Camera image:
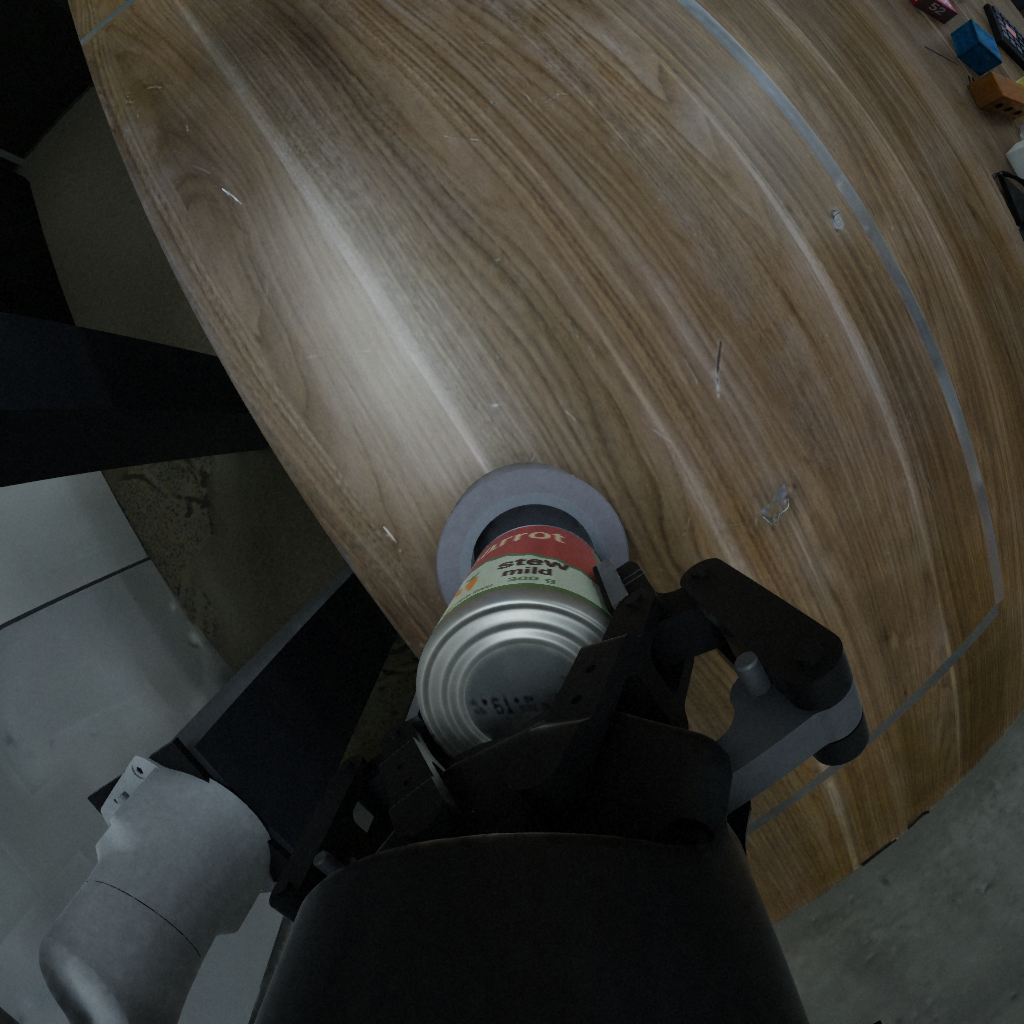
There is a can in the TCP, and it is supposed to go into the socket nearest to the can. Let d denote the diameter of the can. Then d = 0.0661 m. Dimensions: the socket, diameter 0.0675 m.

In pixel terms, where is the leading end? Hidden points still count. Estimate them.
[538, 592]

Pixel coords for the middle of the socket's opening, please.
[534, 566]

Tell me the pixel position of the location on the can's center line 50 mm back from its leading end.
[534, 633]

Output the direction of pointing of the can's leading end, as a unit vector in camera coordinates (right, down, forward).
[0.08, -0.15, 0.99]

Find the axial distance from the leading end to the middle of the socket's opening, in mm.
36.2 mm

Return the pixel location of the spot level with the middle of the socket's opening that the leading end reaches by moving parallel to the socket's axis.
[532, 571]

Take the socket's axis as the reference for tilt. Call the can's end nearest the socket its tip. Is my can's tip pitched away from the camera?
Yes.

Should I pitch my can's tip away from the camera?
No.

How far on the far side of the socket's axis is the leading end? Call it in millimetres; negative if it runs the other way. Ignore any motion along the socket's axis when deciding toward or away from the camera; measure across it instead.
2.4

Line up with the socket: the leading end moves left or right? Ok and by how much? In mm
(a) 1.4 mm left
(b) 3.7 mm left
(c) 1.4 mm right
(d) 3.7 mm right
c

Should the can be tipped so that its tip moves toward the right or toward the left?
Its tip should move toward the left.

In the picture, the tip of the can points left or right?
right
